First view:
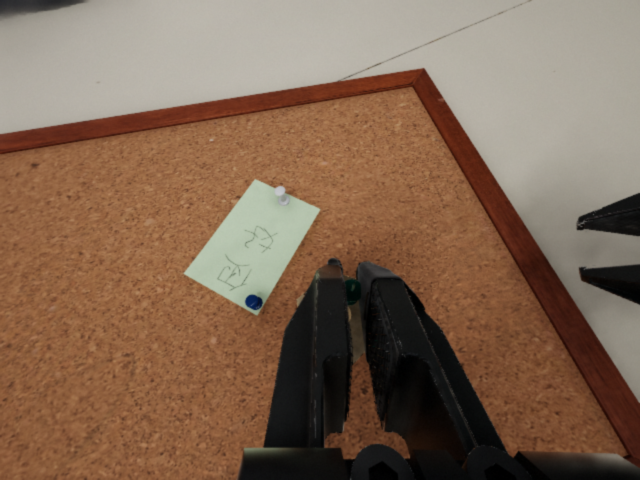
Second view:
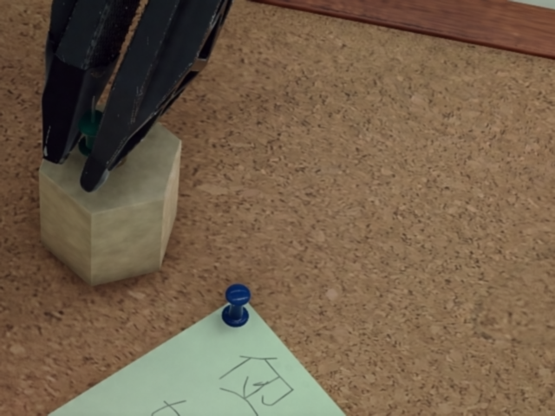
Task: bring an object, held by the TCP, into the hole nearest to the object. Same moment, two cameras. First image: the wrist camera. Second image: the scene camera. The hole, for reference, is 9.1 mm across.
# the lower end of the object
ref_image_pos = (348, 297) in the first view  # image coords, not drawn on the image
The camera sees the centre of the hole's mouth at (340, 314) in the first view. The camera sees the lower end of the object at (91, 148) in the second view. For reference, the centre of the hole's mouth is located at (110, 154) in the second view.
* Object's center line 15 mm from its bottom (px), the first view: (352, 288)
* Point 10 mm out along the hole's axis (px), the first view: (342, 311)
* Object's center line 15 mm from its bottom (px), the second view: (93, 116)
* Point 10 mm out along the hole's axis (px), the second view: (111, 133)
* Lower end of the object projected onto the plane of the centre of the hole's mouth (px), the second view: (91, 166)
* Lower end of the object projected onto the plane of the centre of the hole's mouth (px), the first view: (346, 300)
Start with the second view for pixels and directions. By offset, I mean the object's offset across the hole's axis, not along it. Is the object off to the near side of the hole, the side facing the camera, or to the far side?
near
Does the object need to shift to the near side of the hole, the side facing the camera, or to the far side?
far
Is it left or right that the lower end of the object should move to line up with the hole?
Right
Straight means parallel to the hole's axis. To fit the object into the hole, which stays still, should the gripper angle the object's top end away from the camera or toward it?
Angle the top end 2 degrees away from the camera.
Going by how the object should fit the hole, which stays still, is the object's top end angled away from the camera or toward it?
The top end is angled 2 degrees toward the camera.
